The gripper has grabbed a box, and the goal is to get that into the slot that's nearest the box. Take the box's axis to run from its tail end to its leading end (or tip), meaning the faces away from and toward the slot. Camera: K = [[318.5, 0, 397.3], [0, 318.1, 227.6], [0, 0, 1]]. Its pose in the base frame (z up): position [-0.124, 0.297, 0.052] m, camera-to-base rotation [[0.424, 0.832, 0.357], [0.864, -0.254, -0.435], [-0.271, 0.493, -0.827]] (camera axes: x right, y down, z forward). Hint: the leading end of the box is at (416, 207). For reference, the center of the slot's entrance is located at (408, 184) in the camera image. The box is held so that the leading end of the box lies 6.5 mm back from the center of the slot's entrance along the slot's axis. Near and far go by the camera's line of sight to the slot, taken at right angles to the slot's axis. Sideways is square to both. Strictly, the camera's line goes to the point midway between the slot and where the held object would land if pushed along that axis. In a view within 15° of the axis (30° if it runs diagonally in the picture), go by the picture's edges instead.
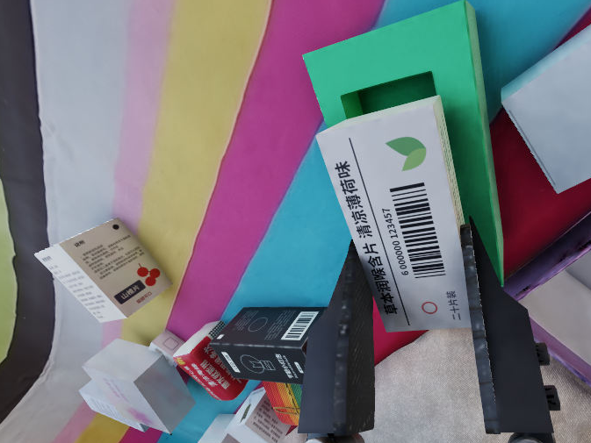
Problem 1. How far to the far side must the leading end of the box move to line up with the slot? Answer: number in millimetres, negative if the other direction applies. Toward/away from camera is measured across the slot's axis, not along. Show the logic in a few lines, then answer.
Leading end at (416, 207), slot at (408, 184)
Gap along the axis ≈ 6.5 mm
Pushed straight in, it lands at (420, 200)
Its miss has a component of 7.6 px to the far side
Scale that way ≈ 2.29 px/mm
Offset = 7.6 / 2.29 = 3.3 mm
Final answer: -3.3
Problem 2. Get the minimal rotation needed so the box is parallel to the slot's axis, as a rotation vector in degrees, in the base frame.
[6, 0, 0]
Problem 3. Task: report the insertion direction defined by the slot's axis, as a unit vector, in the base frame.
[0.00, 0.00, -1.00]
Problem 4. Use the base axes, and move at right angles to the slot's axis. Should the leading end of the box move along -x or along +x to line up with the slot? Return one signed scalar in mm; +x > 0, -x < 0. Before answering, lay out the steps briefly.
Move right ≈ -6.9 mm, along [0.78, 0.62, 0.00]
Move to the far side ≈ -3.3 mm, along [0.62, -0.78, 0.00]
x: -6.9 × 0.78 + -3.3 × 0.62 = -7.4 mm
Final answer: -7.4
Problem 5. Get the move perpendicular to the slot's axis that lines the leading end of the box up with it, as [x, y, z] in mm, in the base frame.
[-7.4, -1.7, 0.0]
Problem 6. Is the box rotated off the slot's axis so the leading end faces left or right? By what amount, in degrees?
left, 3 degrees
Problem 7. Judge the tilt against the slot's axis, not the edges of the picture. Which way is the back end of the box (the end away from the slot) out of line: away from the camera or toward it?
Toward it
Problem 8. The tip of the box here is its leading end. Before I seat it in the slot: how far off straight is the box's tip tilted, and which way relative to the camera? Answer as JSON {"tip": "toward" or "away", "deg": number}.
{"tip": "away", "deg": 5}
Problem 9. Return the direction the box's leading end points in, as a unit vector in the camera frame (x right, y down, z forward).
[0.19, -0.46, 0.87]
